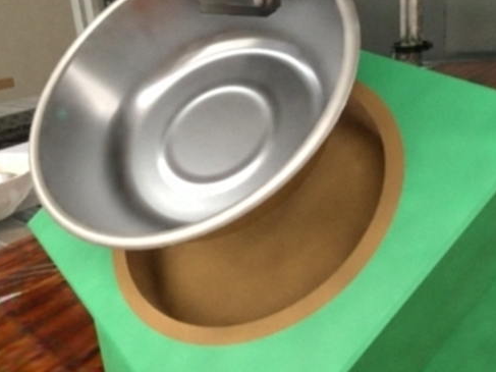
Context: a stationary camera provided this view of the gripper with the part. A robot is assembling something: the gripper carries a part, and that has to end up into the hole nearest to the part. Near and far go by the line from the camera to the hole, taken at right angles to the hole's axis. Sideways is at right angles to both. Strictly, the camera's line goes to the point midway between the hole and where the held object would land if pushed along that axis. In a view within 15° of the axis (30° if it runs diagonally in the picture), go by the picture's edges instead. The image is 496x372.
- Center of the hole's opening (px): (240, 189)
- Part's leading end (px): (217, 134)
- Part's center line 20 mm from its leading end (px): (177, 82)
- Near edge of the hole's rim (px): (319, 286)
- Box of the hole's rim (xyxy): [124, 79, 385, 326]
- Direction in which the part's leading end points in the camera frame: [0.43, 0.48, 0.77]
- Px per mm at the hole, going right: 4.2
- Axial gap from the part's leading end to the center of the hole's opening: 9.1 mm
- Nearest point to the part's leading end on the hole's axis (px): (222, 167)
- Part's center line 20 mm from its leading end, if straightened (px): (171, 78)
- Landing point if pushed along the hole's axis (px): (235, 156)
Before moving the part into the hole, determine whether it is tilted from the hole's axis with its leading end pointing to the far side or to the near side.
Far side
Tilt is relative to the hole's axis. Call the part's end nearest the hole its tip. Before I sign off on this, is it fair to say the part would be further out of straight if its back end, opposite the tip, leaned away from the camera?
No
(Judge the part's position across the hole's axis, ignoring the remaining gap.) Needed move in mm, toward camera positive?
10.0 mm
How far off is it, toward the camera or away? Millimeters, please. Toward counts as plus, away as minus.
-10.0 mm
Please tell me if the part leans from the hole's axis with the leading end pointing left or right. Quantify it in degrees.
Left, 1°
